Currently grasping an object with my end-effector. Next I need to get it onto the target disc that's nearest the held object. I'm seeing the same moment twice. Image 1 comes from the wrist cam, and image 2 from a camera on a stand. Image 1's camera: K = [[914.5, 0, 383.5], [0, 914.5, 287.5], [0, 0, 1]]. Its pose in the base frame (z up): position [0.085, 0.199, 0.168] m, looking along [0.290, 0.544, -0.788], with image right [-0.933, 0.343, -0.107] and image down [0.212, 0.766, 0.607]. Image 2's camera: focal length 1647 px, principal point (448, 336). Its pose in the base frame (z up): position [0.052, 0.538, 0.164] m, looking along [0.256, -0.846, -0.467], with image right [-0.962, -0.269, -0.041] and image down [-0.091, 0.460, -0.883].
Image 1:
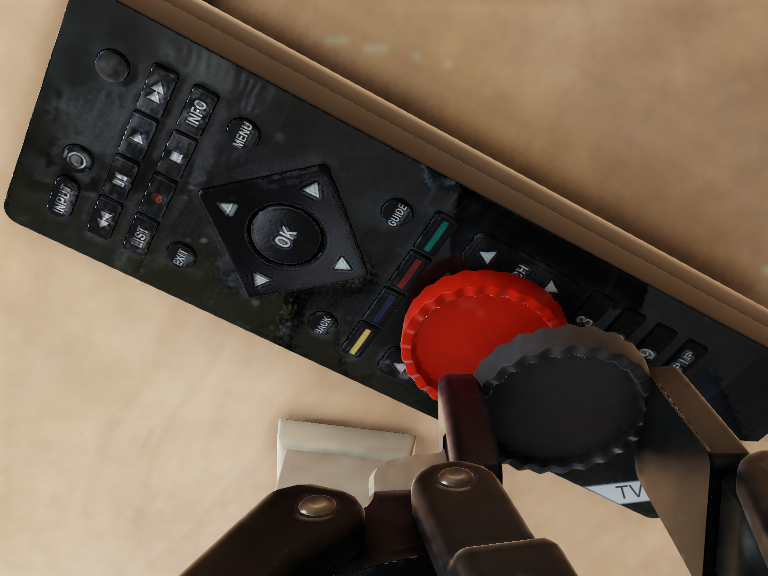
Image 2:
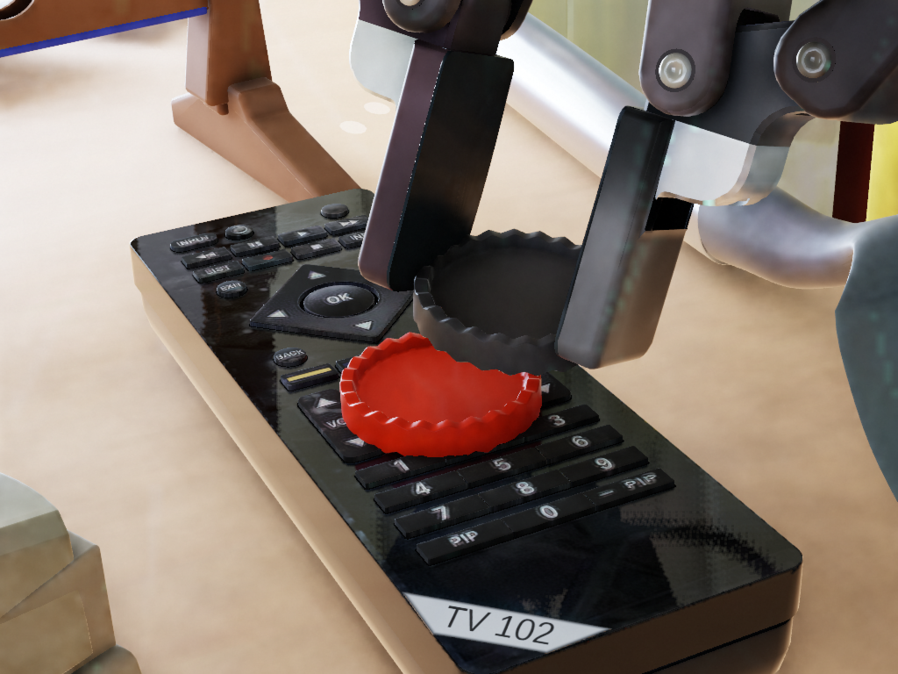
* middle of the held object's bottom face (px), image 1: (556, 389)
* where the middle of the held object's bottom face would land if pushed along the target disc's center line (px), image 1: (553, 344)
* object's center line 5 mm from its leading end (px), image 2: (519, 289)
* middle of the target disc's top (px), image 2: (439, 374)
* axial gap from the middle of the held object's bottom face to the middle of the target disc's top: 12 mm
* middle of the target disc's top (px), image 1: (484, 354)

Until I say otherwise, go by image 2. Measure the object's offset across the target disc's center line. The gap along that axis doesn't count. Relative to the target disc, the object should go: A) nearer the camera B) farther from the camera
B

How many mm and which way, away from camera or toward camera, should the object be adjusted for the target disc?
4 mm away from the camera.
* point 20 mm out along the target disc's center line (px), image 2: (434, 263)

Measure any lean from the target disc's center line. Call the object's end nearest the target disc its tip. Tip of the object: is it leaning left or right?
Left.

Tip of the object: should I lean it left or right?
Right.
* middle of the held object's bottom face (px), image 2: (517, 316)

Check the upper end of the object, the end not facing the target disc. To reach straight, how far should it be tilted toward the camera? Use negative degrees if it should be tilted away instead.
-6°

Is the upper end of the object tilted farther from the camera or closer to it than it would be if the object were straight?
closer

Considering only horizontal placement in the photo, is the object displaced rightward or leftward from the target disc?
It's displaced rightward.

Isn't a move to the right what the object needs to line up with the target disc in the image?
No
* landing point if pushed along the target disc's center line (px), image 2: (519, 385)
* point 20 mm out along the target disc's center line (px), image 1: (482, 429)
